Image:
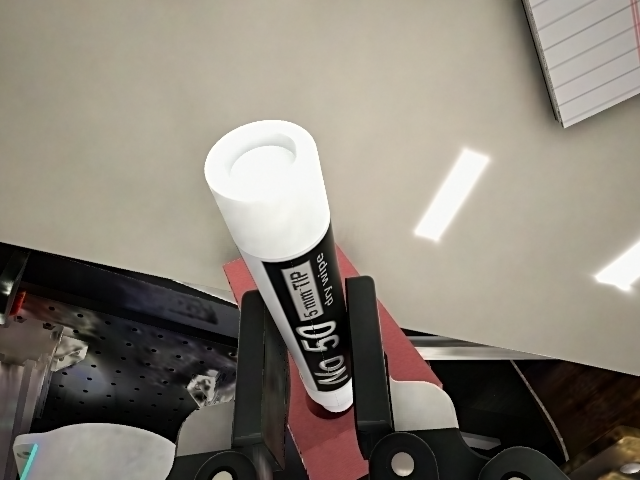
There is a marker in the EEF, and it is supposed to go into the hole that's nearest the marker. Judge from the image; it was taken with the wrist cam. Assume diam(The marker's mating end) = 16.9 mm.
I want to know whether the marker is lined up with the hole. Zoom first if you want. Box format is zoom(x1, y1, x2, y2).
zoom(160, 150, 490, 480)
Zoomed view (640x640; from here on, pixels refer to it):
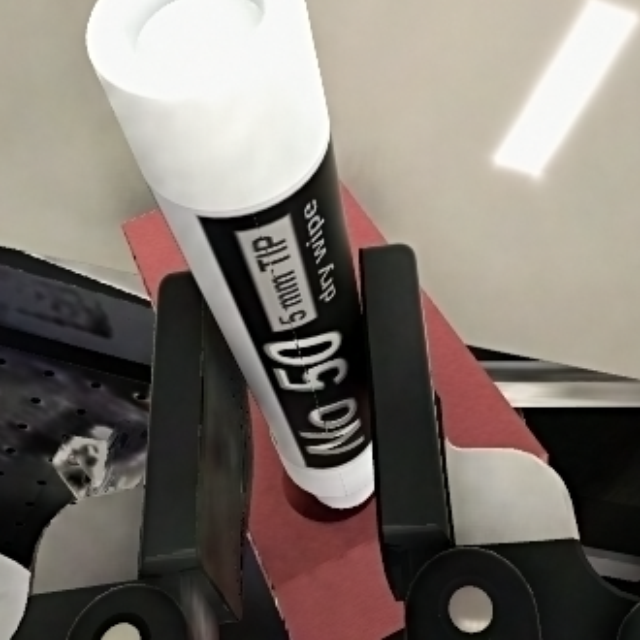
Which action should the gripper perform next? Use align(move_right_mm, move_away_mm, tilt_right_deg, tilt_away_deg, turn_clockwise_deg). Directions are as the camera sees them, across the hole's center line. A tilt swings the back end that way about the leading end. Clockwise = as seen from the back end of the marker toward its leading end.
align(-2.1, 6.6, 2, 11, 0)
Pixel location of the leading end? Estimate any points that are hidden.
(342, 472)
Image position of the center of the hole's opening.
(331, 476)
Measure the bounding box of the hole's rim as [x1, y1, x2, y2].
[282, 433, 381, 522]
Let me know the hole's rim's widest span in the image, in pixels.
100 px
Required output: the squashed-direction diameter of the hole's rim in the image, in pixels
88 px
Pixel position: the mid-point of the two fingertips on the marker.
(296, 303)
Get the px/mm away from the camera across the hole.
4.9
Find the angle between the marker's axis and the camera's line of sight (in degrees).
21 degrees
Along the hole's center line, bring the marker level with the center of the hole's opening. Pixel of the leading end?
(350, 505)
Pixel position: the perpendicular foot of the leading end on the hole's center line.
(322, 443)
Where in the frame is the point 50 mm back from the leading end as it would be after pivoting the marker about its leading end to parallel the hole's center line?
(294, 268)
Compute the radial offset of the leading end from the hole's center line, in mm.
6.9 mm
